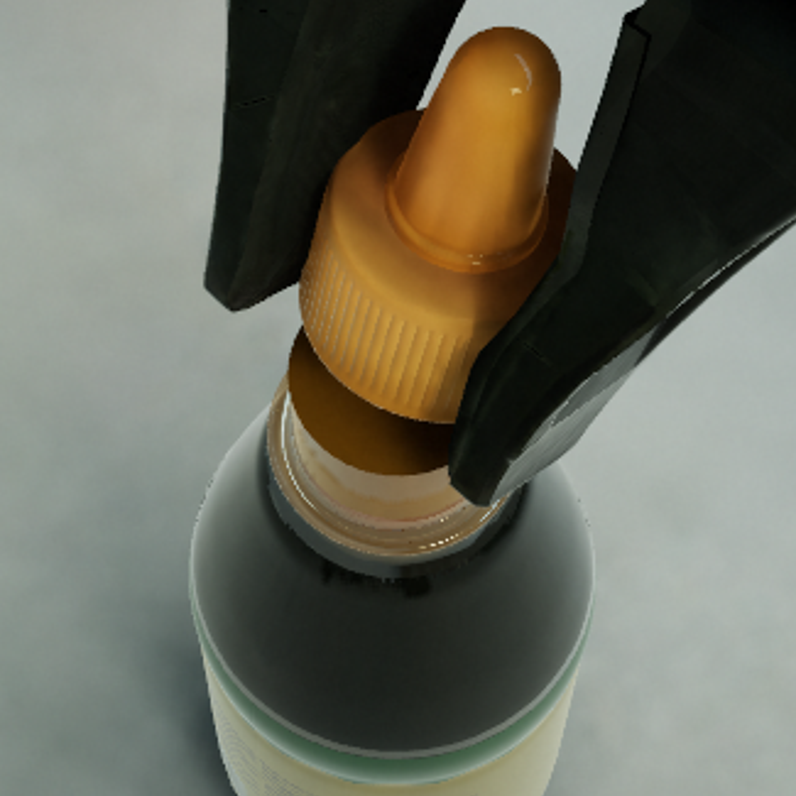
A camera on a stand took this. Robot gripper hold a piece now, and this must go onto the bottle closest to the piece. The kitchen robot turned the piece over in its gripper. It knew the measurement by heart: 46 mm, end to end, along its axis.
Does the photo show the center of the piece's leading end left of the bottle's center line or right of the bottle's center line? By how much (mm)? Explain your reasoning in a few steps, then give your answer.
Bottom at [432, 310], bottle at [396, 373]
Gap along the axis ≈ 6.2 mm
Pushed straight on, it lands at [431, 332]
Its miss has a component of 32.4 px right
Scale that way ≈ 8.69 px/mm
Offset = 32.4 / 8.69 = 3.7 mm
Answer: 3.7 mm right
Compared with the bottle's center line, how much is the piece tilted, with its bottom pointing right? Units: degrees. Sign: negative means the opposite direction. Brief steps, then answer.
Bottom at [432, 310]
30 mm back along its center line: [482, 149]
If it were straight, that would be at [439, 190]
The difference has a component of 42.4 px right
At about 9.67 px/mm, that's 42.4 / 9.67 = 4.4 mm
Its top leans asin(4.4 / 30) = 8° that way, so its bottom points left
Answer: -8
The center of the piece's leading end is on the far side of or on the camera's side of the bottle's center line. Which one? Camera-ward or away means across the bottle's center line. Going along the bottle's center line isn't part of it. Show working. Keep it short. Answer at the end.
Bottom at [432, 310], bottle at [396, 373]
Gap along the axis ≈ 6.2 mm
Pushed straight on, it lands at [431, 332]
Its miss has a component of 43.2 px away from the camera
Scale that way ≈ 7.92 px/mm
Offset = 43.2 / 7.92 = 5.5 mm
Answer: Far side
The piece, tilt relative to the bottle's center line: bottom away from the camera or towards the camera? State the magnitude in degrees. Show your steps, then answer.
Bottom at [432, 310]
30 mm back along its center line: [482, 149]
If it were straight, that would be at [439, 190]
The difference has a component of 46.6 px away from the camera
At about 8.49 px/mm, that's 46.6 / 8.49 = 5.5 mm
Its top leans asin(5.5 / 30) = 11° that way, so its bottom points towards the camera
Answer: 11° towards
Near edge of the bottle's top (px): [392, 477]
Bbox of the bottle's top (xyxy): [287, 275, 507, 476]
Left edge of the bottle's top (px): [286, 368]
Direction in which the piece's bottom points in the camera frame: [-0.07, 0.59, 0.80]
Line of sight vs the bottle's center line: 23°
